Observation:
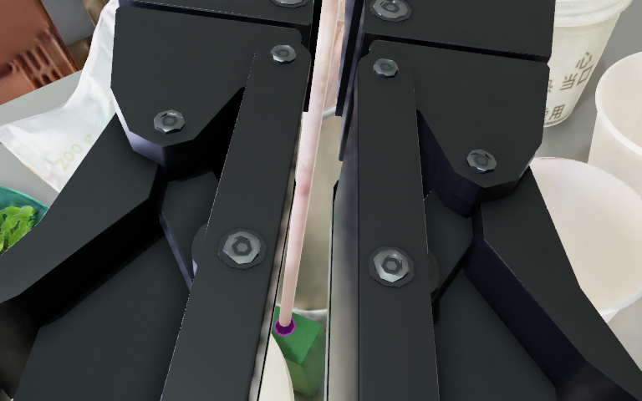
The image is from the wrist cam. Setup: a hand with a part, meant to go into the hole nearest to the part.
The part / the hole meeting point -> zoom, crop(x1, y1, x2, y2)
crop(220, 260, 320, 360)
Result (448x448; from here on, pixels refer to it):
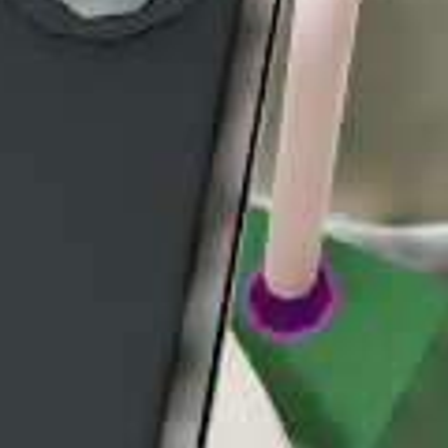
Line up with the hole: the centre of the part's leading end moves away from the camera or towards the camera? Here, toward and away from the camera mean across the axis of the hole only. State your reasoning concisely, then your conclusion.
Leading end at x=289, y=277, hole at x=290, y=296
Gap along the axis ≈ 1.5 mm
Pushed straight in, it lands at x=291, y=283
Its miss has a component of 11.2 px away from the camera
Scale that way ≈ 8.17 px/mm
Offset = 11.2 / 8.17 = 1.4 mm
Answer: Towards
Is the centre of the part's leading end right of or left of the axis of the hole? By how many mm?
Right, 0.6 mm
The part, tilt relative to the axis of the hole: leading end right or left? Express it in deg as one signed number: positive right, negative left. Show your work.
Leading end at x=289, y=277
50 mm back along its center line: x=321, y=43
If it were straight, that would be at x=205, y=38
The difference has a component of 107.7 px right
At about 10.59 px/mm, that's 107.7 / 10.59 = 10.2 mm
Its back end leans asin(10.2 / 50) = 12° that way, so its leading end points left
Answer: -12
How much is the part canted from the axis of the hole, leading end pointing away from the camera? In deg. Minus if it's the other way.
+5
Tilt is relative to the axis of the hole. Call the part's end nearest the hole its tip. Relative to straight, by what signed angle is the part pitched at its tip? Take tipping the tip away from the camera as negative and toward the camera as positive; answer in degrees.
-5°
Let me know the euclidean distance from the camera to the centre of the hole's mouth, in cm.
30.8 cm
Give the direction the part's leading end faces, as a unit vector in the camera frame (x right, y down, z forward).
[-0.11, 0.60, 0.79]
